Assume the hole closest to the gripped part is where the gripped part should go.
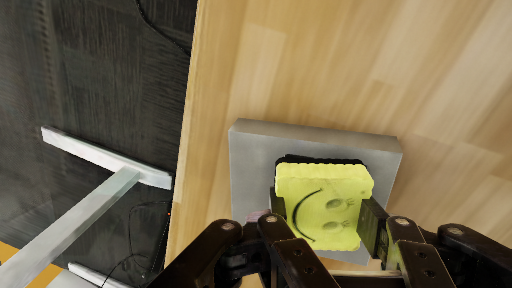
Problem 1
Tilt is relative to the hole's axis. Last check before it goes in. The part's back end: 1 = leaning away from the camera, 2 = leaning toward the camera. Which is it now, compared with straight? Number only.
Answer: 2

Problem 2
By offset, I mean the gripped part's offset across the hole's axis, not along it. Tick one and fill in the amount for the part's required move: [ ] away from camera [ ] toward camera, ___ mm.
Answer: Away from camera, 9.5 mm

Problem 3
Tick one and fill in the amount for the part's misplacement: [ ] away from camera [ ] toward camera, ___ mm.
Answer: Toward camera, 9.5 mm

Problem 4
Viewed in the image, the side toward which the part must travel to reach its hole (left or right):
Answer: Right

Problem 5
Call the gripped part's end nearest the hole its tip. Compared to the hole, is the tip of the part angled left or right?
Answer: Left.
